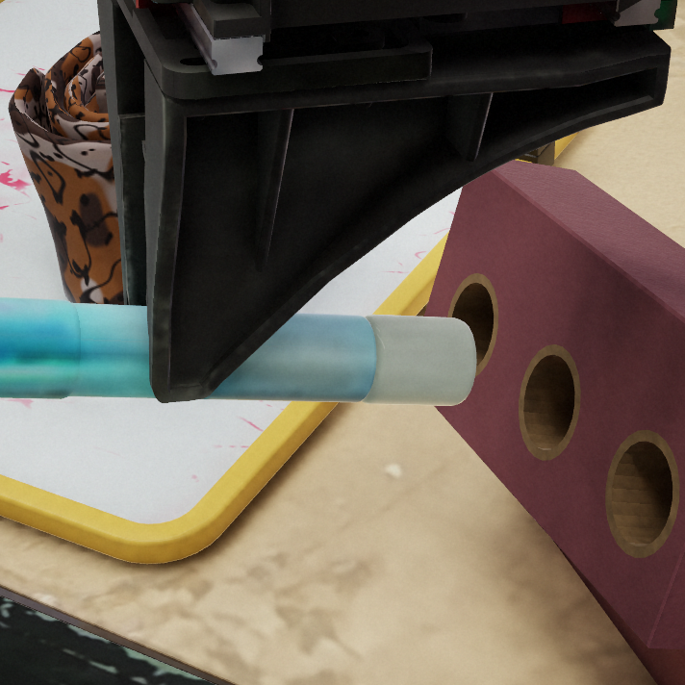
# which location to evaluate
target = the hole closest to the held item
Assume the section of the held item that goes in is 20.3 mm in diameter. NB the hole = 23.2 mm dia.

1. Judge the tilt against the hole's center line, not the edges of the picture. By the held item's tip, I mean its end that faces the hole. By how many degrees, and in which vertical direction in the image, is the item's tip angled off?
3.9° up
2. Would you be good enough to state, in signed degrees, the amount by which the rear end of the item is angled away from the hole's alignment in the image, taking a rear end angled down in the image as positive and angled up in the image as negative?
+3.9°
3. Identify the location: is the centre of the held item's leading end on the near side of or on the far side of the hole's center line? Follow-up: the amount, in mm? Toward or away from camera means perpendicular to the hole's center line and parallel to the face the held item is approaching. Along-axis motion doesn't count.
Near side, 7.0 mm
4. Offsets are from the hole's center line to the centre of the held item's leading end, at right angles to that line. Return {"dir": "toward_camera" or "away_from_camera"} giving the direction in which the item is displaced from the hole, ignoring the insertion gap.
{"dir": "toward_camera"}
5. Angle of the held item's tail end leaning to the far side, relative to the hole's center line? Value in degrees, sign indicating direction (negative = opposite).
+2.4
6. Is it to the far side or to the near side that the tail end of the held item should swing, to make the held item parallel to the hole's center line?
Near side
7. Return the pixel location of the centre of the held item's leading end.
(460, 362)
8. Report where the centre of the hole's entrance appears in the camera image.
(548, 402)
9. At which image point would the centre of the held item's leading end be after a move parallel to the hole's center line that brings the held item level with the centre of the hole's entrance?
(567, 373)
